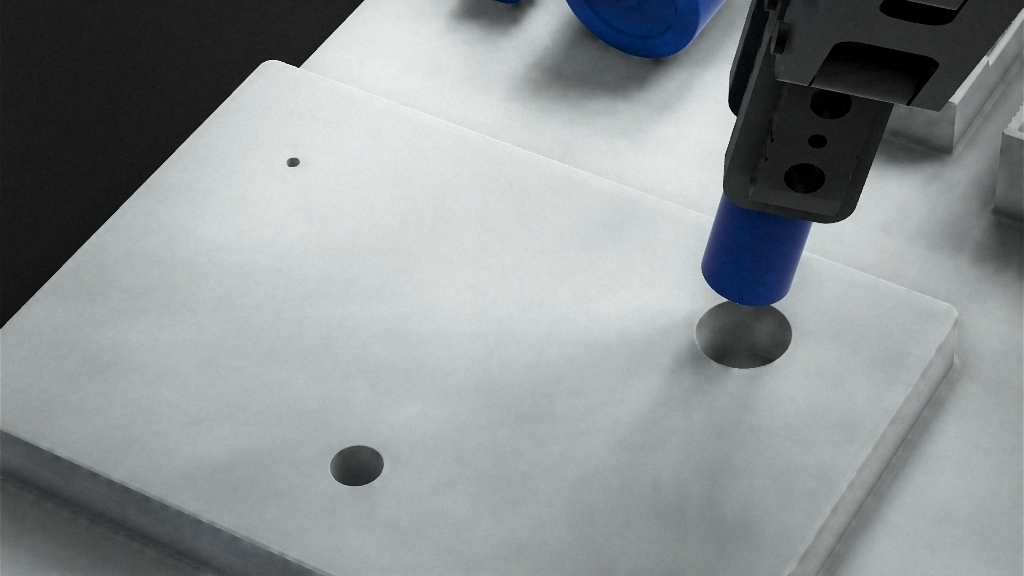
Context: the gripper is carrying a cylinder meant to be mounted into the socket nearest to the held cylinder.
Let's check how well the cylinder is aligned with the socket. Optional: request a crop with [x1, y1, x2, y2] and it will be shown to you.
[610, 200, 840, 430]
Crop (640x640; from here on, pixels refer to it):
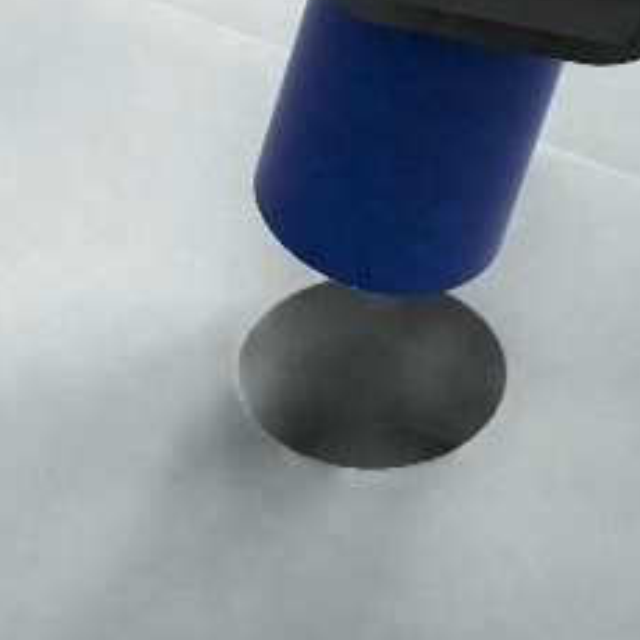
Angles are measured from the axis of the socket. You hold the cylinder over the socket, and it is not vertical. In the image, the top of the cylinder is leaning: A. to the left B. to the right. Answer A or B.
B
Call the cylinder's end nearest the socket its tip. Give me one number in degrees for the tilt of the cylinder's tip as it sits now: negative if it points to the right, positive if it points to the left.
+12°
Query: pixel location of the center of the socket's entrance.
(371, 370)
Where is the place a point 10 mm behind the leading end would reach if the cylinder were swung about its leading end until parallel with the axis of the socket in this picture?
(379, 93)
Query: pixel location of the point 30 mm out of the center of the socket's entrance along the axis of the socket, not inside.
(376, 26)
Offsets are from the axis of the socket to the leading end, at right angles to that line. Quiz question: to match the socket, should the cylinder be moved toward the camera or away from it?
Toward it
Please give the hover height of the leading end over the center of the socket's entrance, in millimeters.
12 mm
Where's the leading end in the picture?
(377, 208)
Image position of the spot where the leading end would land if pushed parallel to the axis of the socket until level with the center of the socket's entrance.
(375, 338)
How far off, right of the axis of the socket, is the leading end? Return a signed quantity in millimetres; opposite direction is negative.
0
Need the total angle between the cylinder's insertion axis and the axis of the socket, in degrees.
12°
